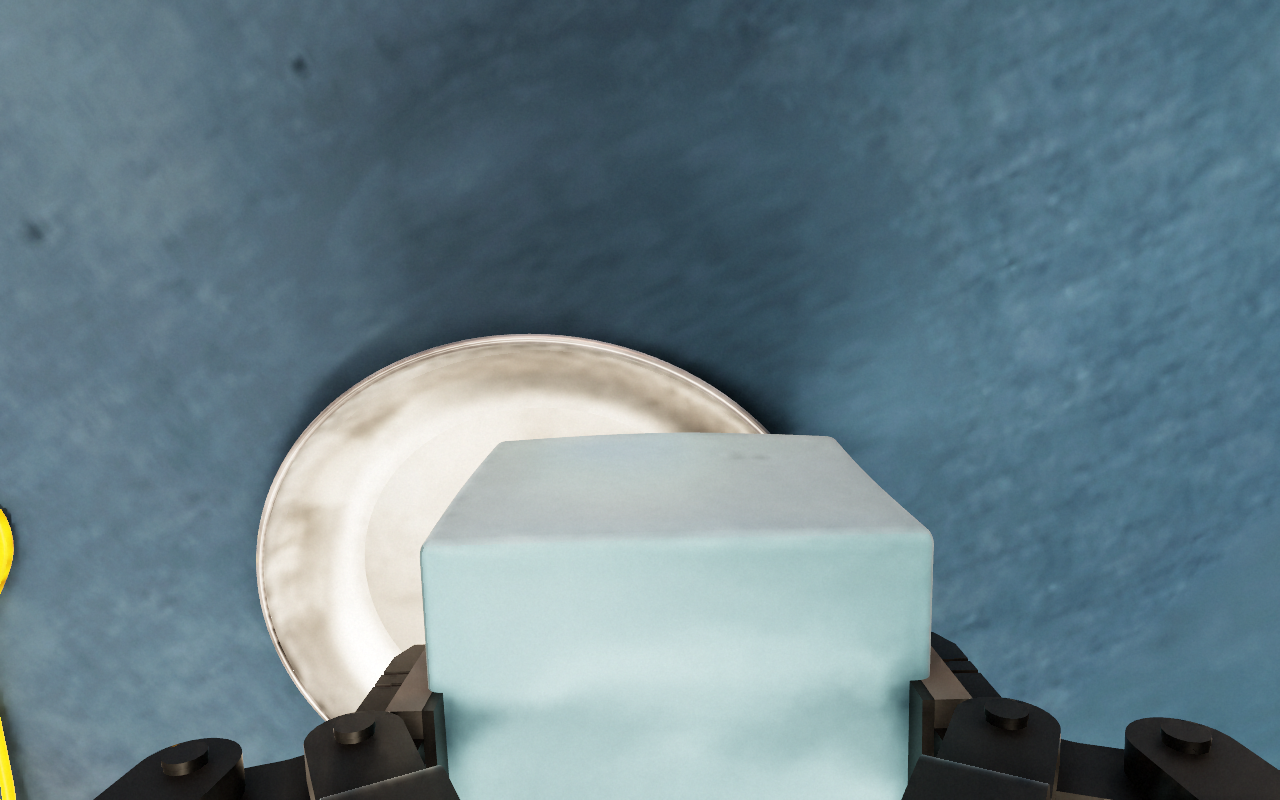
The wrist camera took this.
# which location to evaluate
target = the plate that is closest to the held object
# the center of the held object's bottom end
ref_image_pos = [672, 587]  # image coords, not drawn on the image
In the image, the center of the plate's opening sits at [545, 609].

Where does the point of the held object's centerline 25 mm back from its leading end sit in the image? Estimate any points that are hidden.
[676, 636]
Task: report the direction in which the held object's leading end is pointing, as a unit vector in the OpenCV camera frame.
[0.00, -0.15, 0.99]
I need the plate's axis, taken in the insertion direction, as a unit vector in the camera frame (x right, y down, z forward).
[0.02, -0.40, 0.92]
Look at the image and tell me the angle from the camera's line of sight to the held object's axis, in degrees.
21°
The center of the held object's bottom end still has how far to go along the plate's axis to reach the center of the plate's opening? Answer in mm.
11.7 mm
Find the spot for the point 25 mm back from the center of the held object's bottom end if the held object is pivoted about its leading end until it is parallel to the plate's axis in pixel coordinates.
[673, 666]
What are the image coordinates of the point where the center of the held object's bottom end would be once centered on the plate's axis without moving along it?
[538, 641]
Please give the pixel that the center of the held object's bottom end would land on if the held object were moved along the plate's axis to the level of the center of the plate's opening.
[671, 557]
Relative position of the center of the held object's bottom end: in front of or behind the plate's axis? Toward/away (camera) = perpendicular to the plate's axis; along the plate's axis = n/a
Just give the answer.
in front
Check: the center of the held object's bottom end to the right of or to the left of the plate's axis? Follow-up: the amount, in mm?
right, 28.2 mm
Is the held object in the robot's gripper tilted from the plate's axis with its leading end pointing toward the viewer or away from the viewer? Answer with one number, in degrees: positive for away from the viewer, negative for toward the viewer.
15
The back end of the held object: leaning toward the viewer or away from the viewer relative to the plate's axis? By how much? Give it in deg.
toward, 15°
